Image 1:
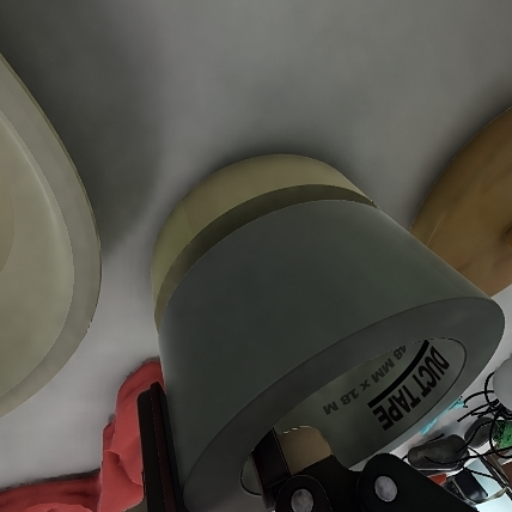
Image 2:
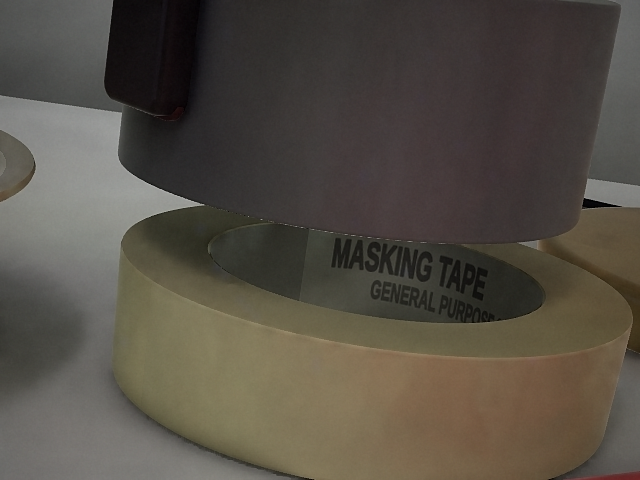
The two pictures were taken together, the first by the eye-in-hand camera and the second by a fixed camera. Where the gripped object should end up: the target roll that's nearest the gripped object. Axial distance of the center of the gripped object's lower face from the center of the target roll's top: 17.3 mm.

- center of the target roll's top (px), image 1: (290, 300)
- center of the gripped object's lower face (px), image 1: (298, 316)
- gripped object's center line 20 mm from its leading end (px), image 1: (321, 355)
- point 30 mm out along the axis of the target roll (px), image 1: (319, 351)
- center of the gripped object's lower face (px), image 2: (348, 180)
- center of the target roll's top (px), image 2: (376, 264)
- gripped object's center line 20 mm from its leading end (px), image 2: (361, 92)
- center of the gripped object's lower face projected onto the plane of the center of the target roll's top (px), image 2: (338, 254)
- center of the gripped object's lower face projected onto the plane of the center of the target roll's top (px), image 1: (282, 288)

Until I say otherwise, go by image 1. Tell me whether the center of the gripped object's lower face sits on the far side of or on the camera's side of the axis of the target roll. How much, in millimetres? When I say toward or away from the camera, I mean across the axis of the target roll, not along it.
10 mm to the camera's side

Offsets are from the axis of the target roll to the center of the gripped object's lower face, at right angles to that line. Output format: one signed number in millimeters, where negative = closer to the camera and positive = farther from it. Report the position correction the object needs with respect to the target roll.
10

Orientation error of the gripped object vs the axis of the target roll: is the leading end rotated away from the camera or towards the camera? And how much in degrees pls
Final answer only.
0.3° towards
